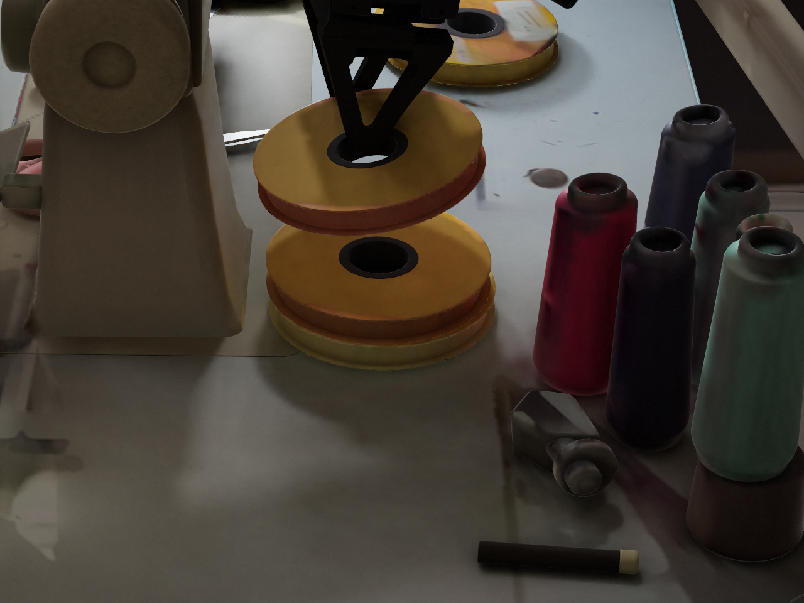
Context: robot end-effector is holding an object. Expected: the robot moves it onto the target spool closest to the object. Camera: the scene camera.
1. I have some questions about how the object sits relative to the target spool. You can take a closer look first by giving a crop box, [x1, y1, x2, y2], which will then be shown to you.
[190, 50, 570, 430]
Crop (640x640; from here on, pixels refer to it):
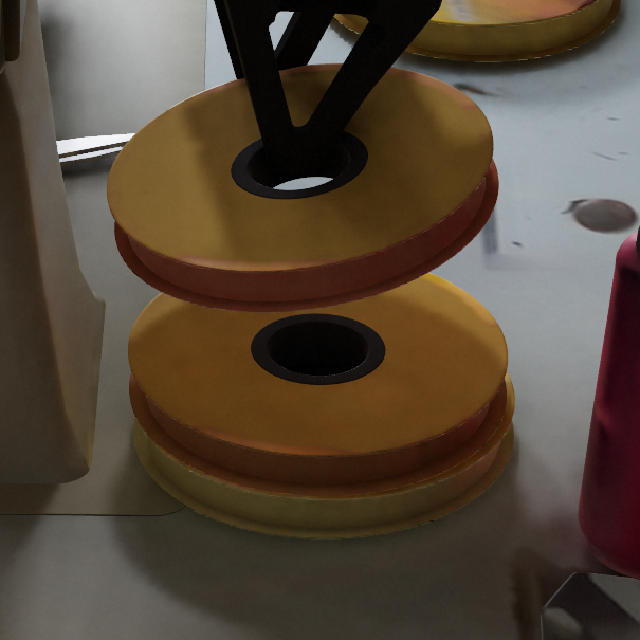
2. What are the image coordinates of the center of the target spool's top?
(318, 348)
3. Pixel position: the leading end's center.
(306, 204)
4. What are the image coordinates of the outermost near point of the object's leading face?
(304, 311)
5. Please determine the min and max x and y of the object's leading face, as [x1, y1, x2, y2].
[114, 103, 498, 313]
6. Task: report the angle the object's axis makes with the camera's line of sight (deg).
59
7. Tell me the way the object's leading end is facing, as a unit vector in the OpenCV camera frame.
[0.12, 0.82, 0.56]
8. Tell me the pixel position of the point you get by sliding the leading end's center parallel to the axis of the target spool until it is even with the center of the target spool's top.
(303, 339)
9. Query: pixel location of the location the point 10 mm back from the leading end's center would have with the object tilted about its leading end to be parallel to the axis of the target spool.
(307, 176)
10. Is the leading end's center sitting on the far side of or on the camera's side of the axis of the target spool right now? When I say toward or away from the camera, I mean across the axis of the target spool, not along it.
far side
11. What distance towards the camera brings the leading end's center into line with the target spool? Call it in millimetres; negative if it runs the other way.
4.9
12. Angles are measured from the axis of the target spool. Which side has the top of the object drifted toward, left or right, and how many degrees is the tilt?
Left, 8°
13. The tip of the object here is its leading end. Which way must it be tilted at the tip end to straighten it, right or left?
left
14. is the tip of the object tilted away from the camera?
yes
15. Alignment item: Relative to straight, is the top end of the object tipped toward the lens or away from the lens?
The top end is tipped 2° toward the lens.
